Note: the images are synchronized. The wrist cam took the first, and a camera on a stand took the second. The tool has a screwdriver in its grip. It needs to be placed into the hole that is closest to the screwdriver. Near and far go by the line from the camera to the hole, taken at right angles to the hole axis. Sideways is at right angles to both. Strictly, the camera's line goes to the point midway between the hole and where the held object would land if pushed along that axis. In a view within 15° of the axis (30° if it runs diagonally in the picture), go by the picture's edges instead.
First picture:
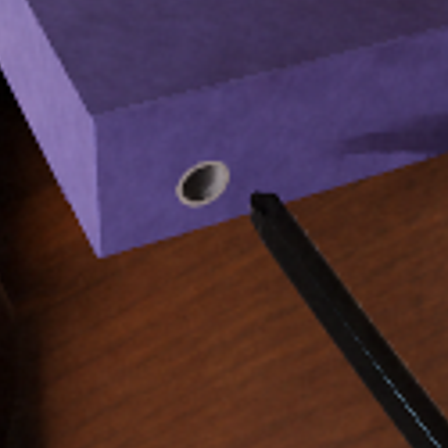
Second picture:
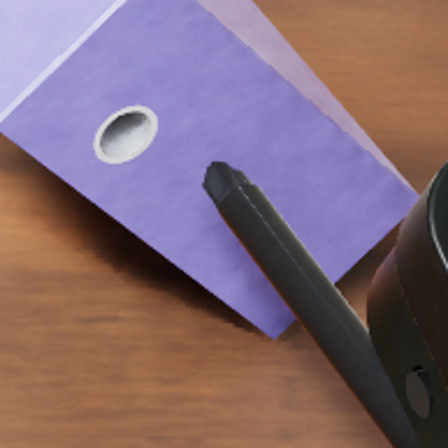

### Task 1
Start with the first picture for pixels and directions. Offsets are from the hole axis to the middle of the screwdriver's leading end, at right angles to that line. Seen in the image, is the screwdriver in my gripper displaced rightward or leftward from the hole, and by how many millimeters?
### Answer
Rightward, 4.4 mm

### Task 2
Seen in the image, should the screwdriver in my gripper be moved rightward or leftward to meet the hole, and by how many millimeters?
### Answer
Leftward, 4.4 mm

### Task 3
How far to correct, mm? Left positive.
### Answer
4.4 mm

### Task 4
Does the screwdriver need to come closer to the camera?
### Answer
No.

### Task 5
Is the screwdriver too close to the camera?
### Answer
Yes.

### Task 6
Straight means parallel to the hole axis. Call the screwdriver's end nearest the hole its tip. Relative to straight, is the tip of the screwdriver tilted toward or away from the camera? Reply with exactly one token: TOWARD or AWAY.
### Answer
TOWARD
